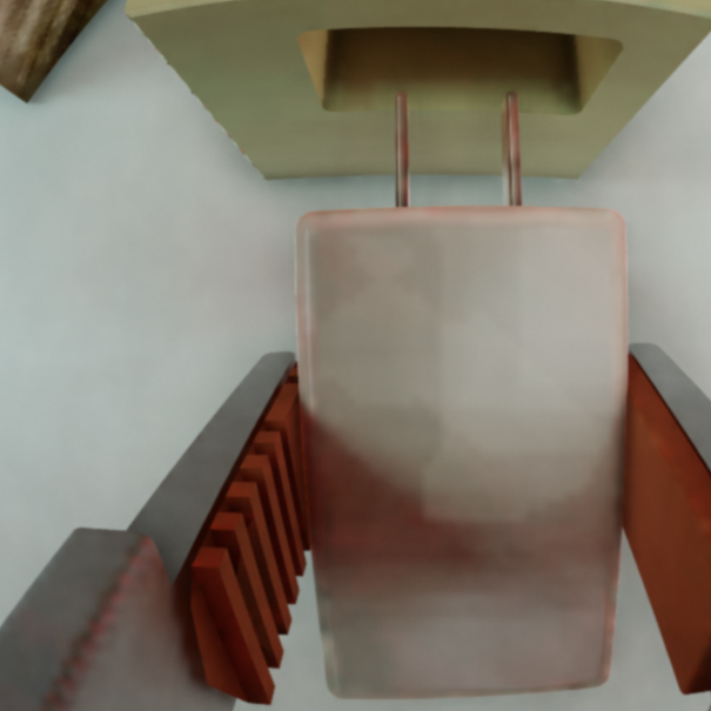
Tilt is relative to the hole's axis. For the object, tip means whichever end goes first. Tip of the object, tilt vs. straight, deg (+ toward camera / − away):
4°

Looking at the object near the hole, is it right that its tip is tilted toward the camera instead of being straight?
Yes

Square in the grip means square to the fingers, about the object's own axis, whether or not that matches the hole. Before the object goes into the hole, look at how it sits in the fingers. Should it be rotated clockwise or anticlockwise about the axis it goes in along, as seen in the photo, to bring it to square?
It should be rotated anticlockwise.
